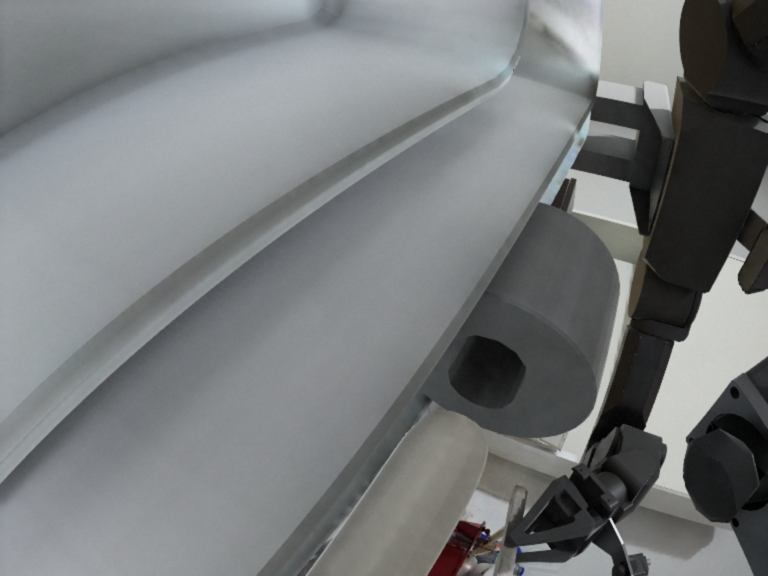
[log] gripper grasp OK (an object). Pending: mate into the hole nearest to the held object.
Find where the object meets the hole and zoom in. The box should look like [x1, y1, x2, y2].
[350, 246, 680, 576]
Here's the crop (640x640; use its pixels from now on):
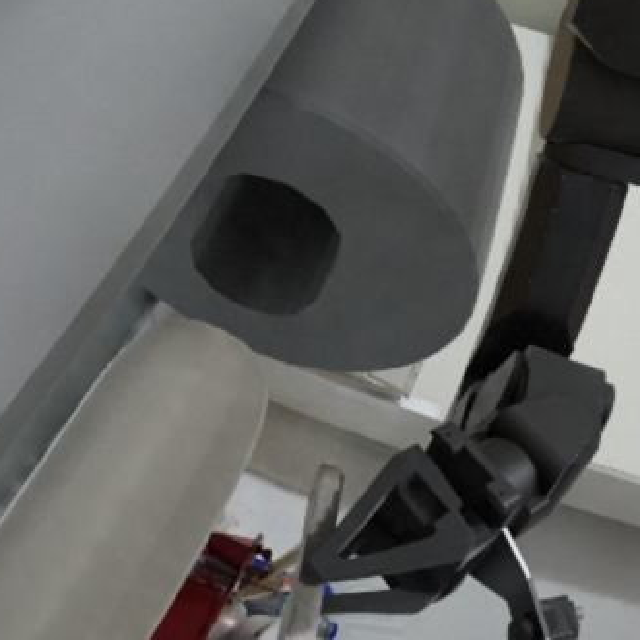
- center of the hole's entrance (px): [260, 252]
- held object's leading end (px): [214, 352]
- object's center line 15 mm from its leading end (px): [140, 480]
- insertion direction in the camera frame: [0.52, -0.63, 0.57]
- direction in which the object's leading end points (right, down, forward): [0.53, -0.66, 0.54]
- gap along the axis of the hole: 15 mm
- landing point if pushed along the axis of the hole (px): [271, 243]
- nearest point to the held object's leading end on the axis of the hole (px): [203, 358]
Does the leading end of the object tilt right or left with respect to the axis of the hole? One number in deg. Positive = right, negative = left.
0
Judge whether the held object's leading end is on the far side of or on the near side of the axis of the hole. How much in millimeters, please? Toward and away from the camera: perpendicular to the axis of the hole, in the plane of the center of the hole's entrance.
3 mm to the near side
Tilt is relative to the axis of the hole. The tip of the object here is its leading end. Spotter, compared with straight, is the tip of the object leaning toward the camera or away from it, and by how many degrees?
Toward the camera, 3°
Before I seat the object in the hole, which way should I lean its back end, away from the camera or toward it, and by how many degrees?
Toward the camera, by 3 degrees.
